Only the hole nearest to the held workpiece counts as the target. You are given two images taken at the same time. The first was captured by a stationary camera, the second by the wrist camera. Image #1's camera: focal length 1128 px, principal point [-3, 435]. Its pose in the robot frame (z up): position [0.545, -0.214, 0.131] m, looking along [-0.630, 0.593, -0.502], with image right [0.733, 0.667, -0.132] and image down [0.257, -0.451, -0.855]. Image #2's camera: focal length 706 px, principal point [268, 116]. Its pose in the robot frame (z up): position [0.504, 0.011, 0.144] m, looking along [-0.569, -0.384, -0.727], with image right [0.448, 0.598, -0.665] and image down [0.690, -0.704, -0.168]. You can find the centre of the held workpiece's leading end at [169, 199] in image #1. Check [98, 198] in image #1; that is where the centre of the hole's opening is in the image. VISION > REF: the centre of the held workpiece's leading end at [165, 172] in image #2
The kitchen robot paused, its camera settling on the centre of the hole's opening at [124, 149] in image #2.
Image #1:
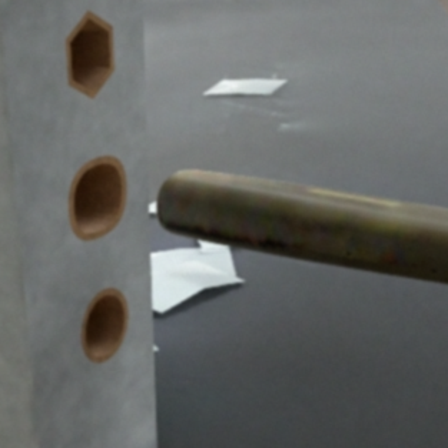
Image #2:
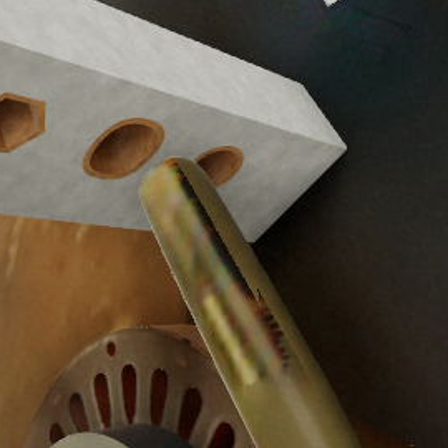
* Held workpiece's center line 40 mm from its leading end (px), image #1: [383, 235]
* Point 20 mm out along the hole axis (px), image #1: [191, 212]
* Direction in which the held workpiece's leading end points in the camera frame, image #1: [-0.74, -0.27, 0.62]
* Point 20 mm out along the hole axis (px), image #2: [161, 231]
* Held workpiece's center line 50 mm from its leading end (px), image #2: [300, 431]
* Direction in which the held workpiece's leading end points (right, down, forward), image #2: [-0.46, -0.69, 0.56]
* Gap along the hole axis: 11 mm
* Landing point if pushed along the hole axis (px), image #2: [143, 129]
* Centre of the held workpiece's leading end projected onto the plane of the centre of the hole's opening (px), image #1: [118, 192]

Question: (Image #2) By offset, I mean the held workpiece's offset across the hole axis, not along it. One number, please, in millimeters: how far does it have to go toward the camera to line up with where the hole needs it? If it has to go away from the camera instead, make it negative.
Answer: -3 mm

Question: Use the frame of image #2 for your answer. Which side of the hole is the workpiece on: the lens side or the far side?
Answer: the lens side
